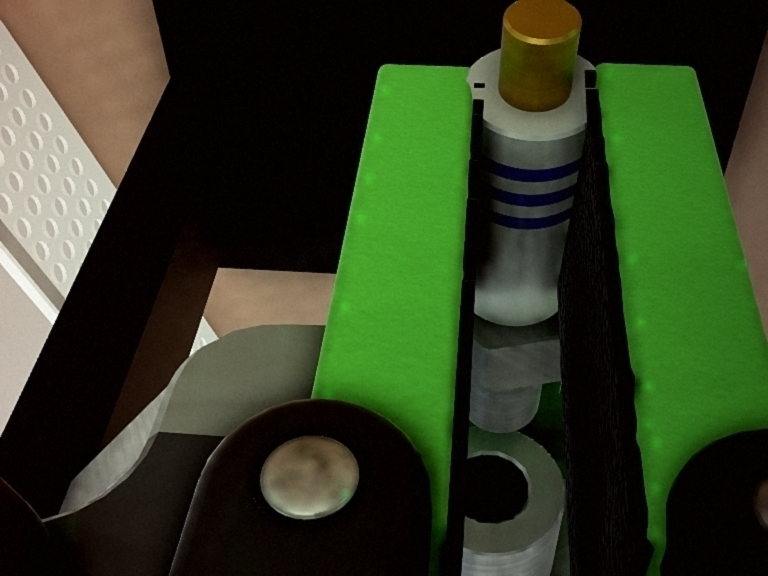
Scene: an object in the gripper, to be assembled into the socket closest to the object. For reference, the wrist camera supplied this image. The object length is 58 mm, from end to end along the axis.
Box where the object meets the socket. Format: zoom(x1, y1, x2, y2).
zoom(270, 116, 730, 576)
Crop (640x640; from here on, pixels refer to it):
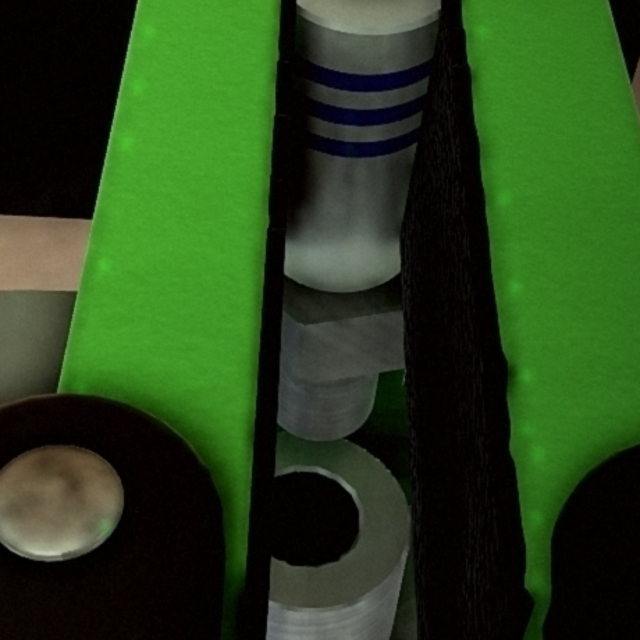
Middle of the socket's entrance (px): (305, 515)
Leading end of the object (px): (318, 394)
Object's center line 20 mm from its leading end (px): (333, 265)
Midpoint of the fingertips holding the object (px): (353, 80)
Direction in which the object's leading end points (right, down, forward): [0.04, 0.60, 0.80]
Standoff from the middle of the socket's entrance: 0.0126 m
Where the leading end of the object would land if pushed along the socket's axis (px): (311, 474)
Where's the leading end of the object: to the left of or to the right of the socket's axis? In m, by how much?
0.0002 m right
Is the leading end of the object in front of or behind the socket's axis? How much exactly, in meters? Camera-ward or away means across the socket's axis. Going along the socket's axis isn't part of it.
0.0047 m behind
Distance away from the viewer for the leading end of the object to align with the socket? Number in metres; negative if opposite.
-0.0047
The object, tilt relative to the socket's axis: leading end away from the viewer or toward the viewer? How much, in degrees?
8.2 deg away
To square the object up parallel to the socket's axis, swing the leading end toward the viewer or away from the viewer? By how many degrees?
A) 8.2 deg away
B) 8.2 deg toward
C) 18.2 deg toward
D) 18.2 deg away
B
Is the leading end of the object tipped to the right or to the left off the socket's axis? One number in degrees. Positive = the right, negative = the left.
-0.7
